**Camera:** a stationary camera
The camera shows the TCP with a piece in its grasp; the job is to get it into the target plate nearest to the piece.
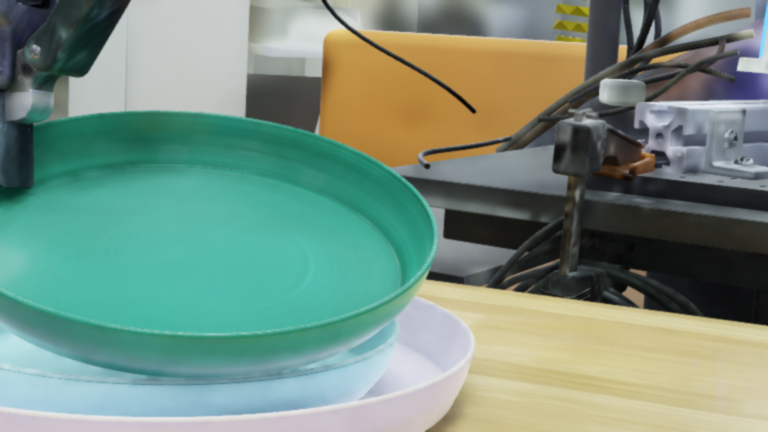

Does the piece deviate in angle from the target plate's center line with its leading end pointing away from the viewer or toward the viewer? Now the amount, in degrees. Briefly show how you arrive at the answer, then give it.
If it were straight, the piece would be seen about 79° from end-on
It's seen about 62° from end-on
Its rear end leans 79 - 62 = 17° toward the viewer, so its leading end points away from the viewer
So: 17° away

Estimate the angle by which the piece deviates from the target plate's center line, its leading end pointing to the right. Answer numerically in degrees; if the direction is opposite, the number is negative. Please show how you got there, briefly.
Leading end at (189,259)
20 mm back along its center line: (192,212)
If it were straight, that would be at (191,207)
The difference has a component of 1.3 px to the right
At about 2.7 px/mm, that's 1.3 / 2.7 = 0.5 mm
Its rear end leans asin(0.5 / 20) = 1° that way, so its leading end points to the left
So: -1

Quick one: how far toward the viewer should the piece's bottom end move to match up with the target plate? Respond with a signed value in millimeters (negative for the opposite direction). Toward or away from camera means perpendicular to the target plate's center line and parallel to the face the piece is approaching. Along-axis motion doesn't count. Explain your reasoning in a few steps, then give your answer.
Leading end at (189,259), target plate at (166,313)
Gap along the axis ≈ 25.3 mm
Pushed straight in, it lands at (187,324)
Its miss has a component of 10.6 px toward the viewer
Scale that way ≈ 0.62 px/mm
Offset = 10.6 / 0.62 = 17.1 mm
So: -17.1
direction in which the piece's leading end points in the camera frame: [-0.12, 0.89, 0.43]
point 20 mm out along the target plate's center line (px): (167,263)
